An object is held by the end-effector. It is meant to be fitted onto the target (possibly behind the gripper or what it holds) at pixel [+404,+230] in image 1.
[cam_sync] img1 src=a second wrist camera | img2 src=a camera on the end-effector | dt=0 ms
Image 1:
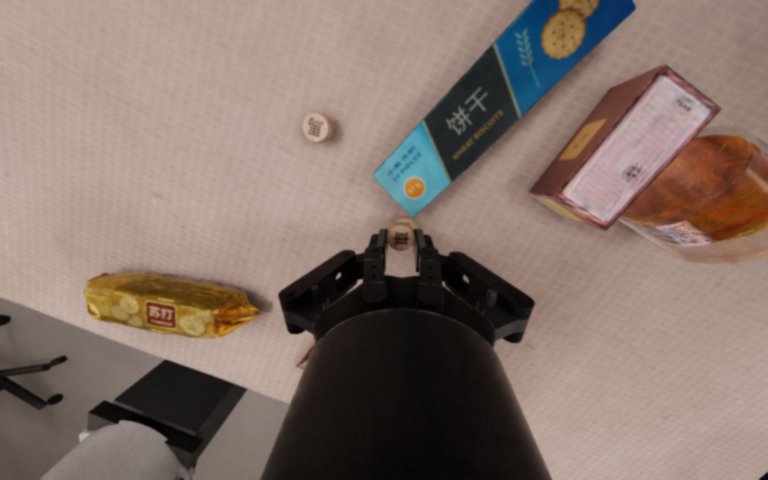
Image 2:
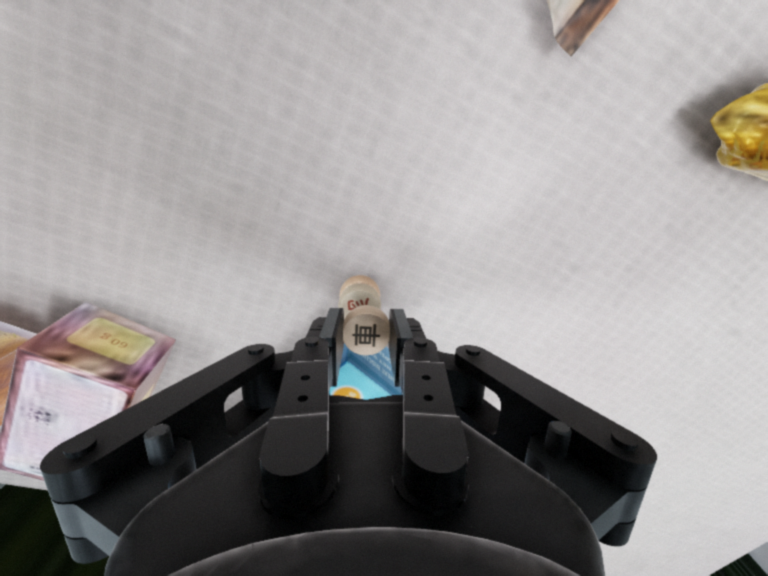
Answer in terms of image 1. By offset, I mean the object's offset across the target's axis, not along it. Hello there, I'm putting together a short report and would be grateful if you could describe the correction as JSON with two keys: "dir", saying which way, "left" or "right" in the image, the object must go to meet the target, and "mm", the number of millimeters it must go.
{"dir": "right", "mm": 3.8}
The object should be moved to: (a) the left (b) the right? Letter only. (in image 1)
b
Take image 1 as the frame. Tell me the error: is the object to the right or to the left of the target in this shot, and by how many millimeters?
To the left, 3.8 millimeters
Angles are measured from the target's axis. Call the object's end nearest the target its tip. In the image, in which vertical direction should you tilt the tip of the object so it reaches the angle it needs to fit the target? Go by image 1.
Down
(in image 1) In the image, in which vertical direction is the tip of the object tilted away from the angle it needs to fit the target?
Up
